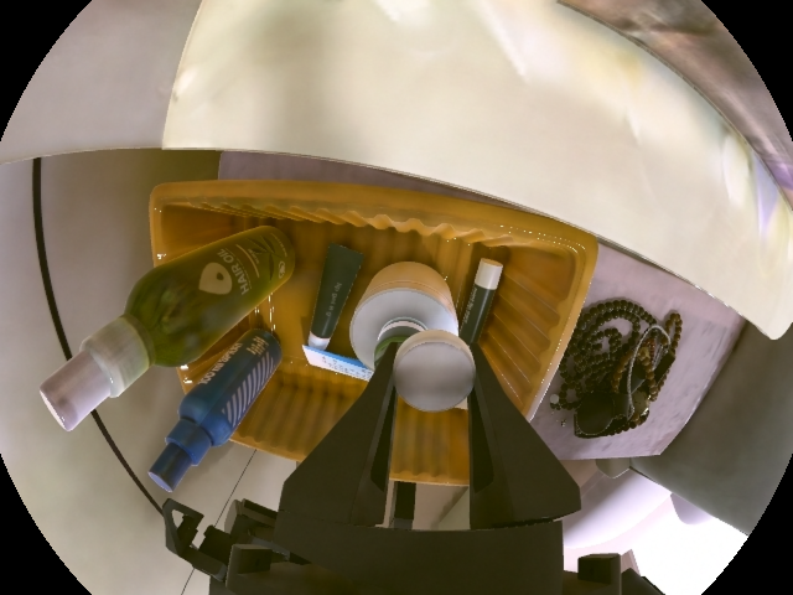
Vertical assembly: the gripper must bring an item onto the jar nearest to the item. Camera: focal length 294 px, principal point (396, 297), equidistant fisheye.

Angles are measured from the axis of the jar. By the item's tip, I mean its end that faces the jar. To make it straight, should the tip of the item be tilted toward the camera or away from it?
The tip should be tilted 11° toward the camera.
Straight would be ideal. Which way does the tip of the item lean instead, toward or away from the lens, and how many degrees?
Away from the lens, 11°
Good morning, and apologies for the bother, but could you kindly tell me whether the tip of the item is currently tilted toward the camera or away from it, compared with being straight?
Away
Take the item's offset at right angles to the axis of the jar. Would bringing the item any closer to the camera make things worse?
Yes
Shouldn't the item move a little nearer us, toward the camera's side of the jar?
No
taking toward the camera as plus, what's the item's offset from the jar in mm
+14.1 mm
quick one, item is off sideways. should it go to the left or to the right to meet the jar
to the left
